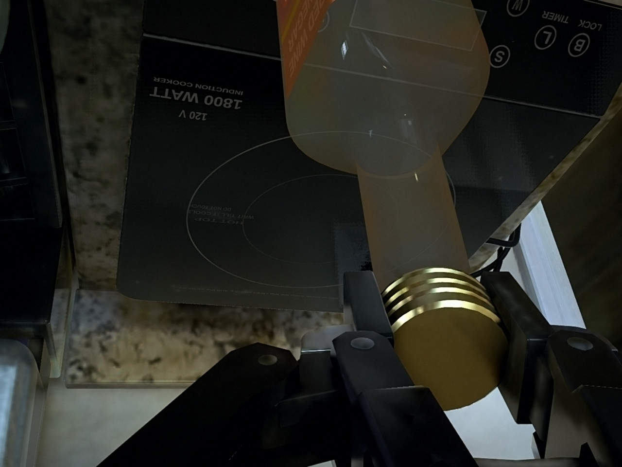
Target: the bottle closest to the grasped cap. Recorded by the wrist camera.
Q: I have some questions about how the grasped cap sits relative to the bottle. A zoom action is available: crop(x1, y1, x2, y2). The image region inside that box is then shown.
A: crop(330, 240, 520, 430)
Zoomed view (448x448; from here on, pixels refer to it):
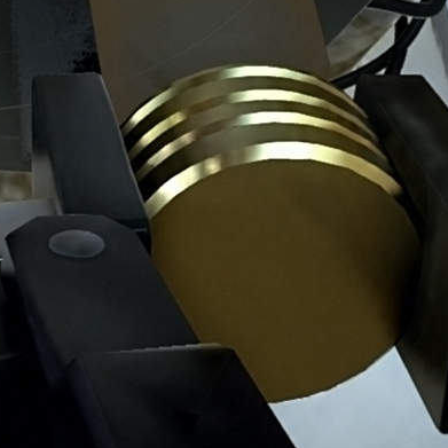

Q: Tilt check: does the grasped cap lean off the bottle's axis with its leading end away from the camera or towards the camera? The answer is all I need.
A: away

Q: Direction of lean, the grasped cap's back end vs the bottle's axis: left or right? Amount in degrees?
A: right, 4°

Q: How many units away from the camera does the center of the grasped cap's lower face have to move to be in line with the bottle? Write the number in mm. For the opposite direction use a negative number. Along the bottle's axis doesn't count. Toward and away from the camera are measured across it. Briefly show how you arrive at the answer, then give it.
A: Leading end at (239, 190), bottle at (217, 88)
Gap along the axis ≈ 12.2 mm
Pushed straight on, it lands at (218, 90)
Its miss has a component of 1.9 px away from the camera
Scale that way ≈ 4.28 px/mm
Offset = 1.9 / 4.28 = 0.4 mm
=> -0.4

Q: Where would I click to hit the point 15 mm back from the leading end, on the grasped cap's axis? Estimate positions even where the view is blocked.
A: (268, 275)

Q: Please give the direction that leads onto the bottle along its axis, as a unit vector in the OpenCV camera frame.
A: [-0.08, -0.83, 0.55]

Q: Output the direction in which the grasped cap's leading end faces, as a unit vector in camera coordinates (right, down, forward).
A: [-0.02, -0.43, 0.90]

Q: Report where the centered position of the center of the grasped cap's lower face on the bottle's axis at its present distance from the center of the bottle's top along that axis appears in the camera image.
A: (238, 188)

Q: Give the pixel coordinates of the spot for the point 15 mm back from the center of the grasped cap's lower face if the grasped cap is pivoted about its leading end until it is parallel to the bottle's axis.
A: (268, 325)

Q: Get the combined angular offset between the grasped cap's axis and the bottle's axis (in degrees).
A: 31°
